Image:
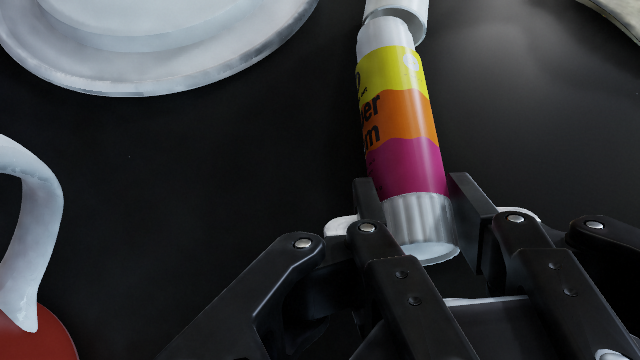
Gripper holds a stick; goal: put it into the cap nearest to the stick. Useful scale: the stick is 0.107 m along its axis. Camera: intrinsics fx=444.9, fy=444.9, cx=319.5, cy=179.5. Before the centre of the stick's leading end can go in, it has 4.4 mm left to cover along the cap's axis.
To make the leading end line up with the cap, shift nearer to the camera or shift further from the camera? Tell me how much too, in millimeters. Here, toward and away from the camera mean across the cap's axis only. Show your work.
Leading end at (382, 35), cap at (393, 30)
Gap along the axis ≈ 4.4 mm
Pushed straight in, it lands at (383, 28)
Its miss has a component of 1.2 px nearer to the camera
Scale that way ≈ 1.56 px/mm
Offset = 1.2 / 1.56 = 0.8 mm
Answer: 0.8 mm further
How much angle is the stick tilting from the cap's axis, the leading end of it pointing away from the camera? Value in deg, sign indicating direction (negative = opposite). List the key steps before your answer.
If it were straight, the stick would be seen about 47° from end-on
It's seen about 46° from end-on
Its tail end leans 47 - 46 = 1° nearer to the camera, so its leading end points further from the camera
Answer: 1
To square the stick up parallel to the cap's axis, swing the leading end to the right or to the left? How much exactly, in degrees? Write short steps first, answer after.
Leading end at (382, 35)
50 mm back along its center line: (397, 123)
If it were straight, that would be at (369, 125)
The difference has a component of 27.4 px to the right
At about 2.4 px/mm, that's 27.4 / 2.4 = 11.4 mm
Its tail end leans asin(11.4 / 50) = 13° that way, so its leading end points to the left
Answer: 13° right
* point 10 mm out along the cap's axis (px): (391, 46)
